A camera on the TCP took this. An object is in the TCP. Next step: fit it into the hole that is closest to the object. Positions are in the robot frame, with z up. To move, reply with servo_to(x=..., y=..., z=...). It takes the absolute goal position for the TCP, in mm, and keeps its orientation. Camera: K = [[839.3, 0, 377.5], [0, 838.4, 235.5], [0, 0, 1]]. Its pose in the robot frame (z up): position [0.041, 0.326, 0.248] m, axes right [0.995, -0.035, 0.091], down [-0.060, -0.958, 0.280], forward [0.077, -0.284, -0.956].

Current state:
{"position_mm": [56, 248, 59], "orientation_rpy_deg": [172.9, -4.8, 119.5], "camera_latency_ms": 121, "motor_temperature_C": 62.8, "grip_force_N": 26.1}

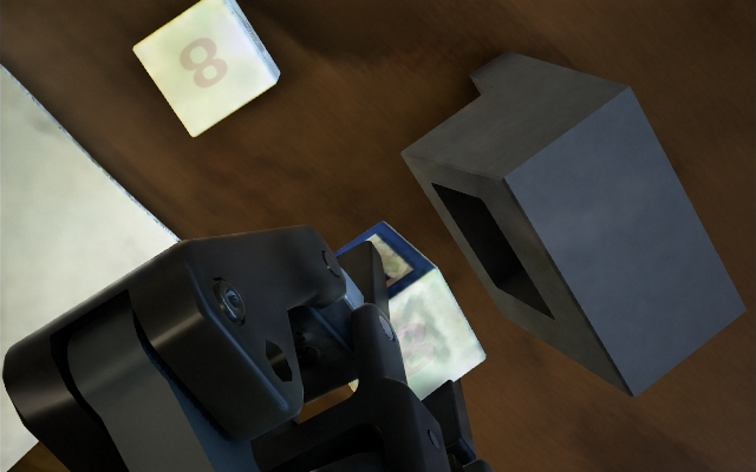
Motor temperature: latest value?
62.8 C
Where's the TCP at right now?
[56, 248, 59]
